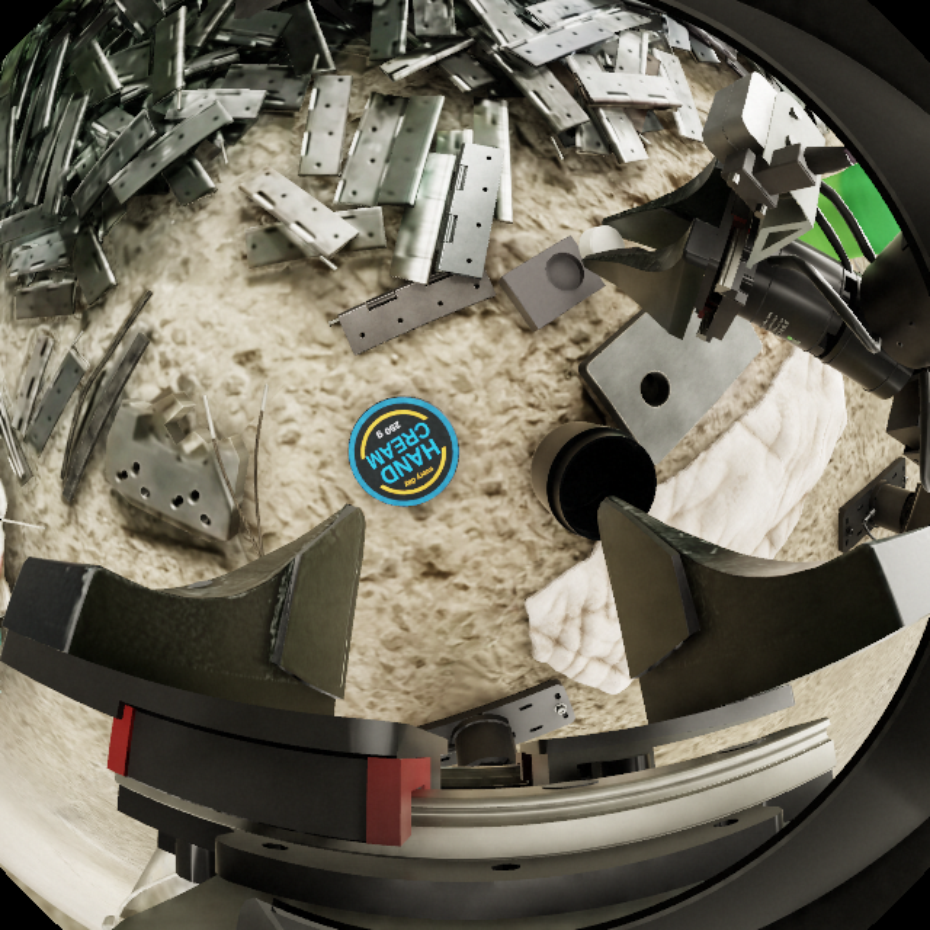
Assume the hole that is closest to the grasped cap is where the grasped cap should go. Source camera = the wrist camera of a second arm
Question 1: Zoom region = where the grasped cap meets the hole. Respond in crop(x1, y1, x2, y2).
crop(500, 170, 650, 320)
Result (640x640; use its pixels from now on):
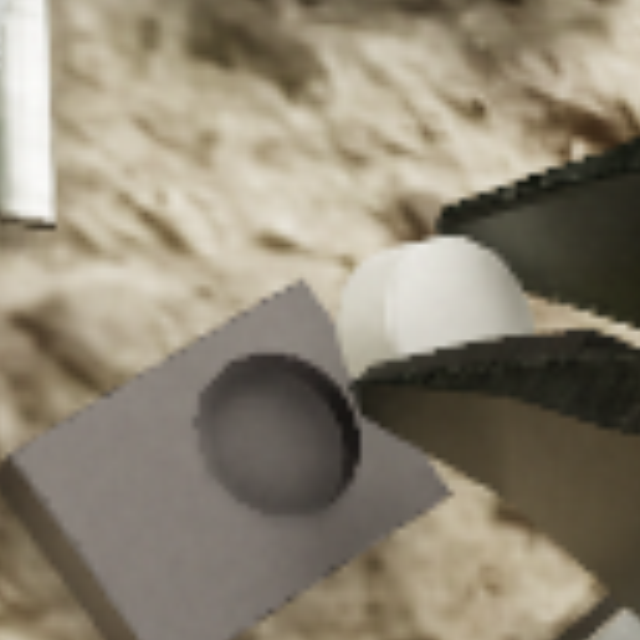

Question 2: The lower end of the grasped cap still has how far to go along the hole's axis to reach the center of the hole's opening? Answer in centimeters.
Unclear at this size: probably 2.40 to 6.00 cm. A closer look would help.
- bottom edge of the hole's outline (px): [281, 517]

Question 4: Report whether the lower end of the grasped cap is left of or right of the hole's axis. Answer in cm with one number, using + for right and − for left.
0.71

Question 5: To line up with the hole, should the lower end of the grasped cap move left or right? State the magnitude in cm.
left, 0.71 cm

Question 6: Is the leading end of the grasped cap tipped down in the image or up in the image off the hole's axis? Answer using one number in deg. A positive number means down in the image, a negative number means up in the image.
-7
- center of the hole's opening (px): [279, 433]

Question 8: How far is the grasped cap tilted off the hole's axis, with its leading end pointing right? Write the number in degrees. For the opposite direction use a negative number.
-14
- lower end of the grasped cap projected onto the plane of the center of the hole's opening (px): [314, 408]

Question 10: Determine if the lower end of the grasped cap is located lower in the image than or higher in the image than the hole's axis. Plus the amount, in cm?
higher, 0.59 cm
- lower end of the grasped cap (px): [409, 337]
